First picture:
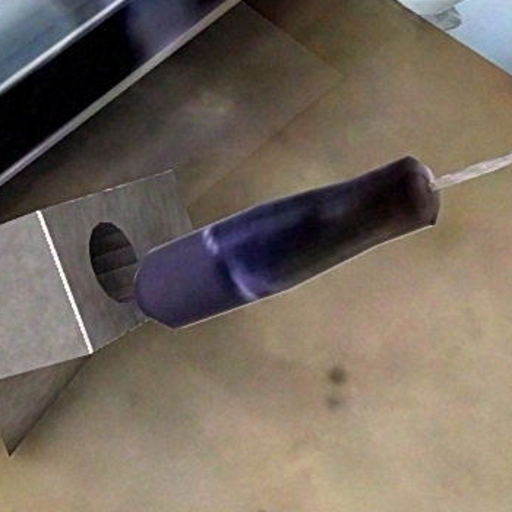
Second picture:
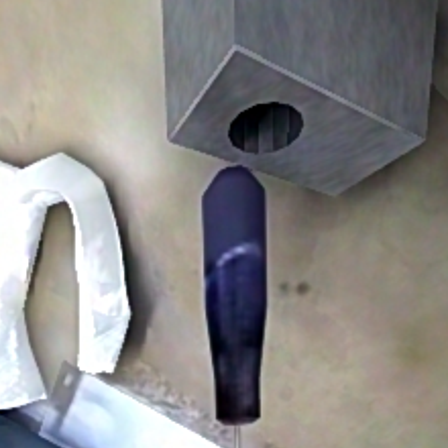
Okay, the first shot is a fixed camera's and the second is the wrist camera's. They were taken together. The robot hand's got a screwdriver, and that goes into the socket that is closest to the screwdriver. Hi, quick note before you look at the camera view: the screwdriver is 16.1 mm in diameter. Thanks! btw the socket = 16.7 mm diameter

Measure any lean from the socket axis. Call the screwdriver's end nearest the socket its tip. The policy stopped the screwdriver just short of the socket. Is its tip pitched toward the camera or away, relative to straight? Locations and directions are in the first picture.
Its tip is pitched away from the camera.
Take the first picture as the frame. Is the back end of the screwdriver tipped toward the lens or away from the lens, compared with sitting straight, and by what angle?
Toward the lens, 2°
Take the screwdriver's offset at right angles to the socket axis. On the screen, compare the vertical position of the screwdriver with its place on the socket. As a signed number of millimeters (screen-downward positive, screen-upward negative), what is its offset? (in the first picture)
+8.1 mm
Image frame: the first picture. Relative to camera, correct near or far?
Far
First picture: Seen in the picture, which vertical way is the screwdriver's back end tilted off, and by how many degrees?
Up, 3°
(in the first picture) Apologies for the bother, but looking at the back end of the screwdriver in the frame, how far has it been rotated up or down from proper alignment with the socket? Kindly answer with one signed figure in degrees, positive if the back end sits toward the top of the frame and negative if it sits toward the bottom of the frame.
+3°
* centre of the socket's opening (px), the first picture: (115, 262)
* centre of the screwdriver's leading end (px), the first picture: (148, 295)
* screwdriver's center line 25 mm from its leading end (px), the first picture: (258, 253)
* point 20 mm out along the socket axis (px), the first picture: (201, 233)
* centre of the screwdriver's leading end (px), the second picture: (233, 179)
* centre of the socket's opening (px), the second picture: (265, 130)
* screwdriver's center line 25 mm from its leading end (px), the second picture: (235, 291)
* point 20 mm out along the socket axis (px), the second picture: (264, 232)
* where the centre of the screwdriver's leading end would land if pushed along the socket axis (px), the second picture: (233, 146)
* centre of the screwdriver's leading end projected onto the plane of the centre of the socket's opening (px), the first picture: (120, 304)
